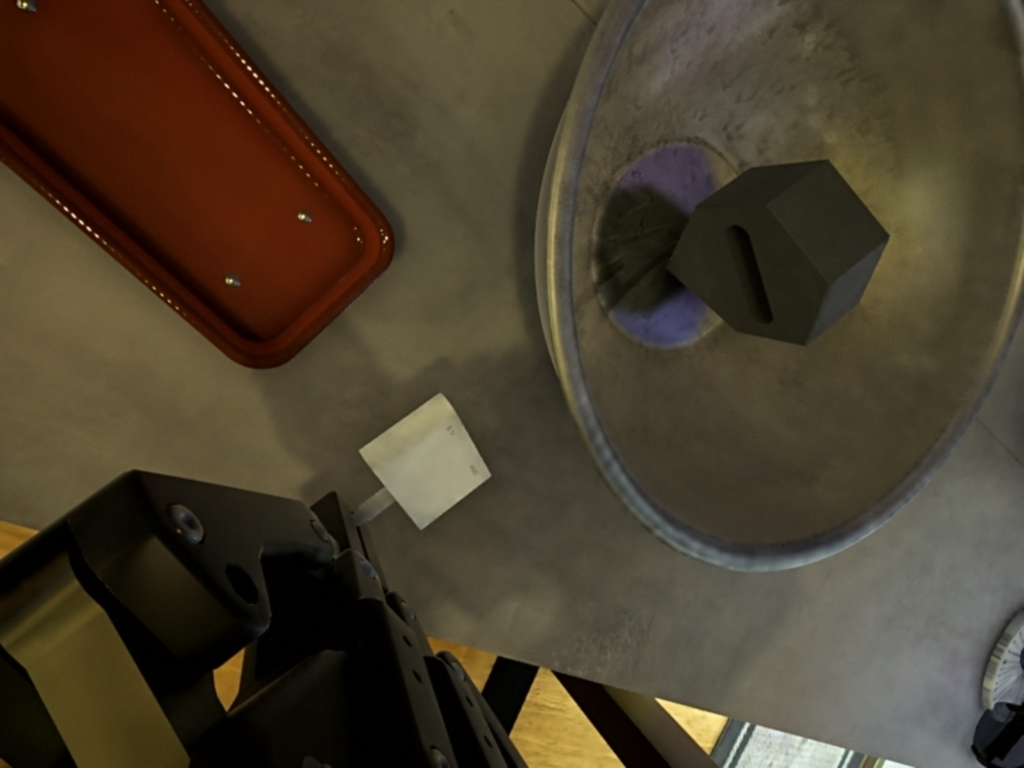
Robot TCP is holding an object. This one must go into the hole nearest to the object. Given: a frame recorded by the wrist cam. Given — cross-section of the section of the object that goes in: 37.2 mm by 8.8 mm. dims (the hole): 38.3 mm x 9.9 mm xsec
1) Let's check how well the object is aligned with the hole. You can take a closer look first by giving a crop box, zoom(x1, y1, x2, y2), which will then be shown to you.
zoom(220, 20, 850, 650)
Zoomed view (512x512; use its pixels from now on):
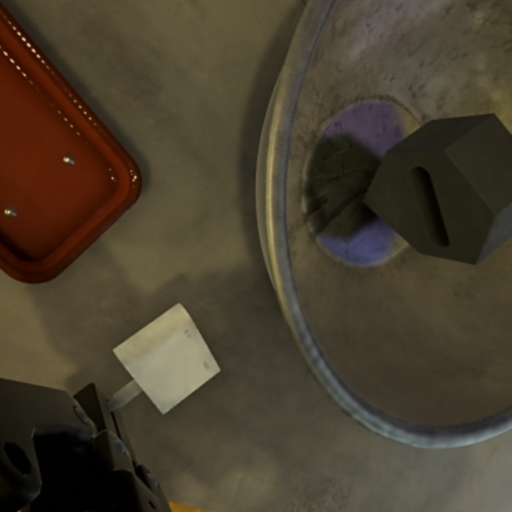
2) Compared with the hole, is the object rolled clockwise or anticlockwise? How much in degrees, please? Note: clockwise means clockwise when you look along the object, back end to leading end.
19 deg clockwise
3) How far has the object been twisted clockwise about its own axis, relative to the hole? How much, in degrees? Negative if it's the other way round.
19
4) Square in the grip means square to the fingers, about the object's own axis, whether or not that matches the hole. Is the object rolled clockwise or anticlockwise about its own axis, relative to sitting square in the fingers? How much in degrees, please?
19 deg clockwise
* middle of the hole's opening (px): (430, 208)
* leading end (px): (200, 338)
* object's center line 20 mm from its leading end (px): (154, 372)
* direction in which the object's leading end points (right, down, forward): [0.79, -0.58, 0.22]
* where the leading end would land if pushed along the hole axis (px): (411, 183)
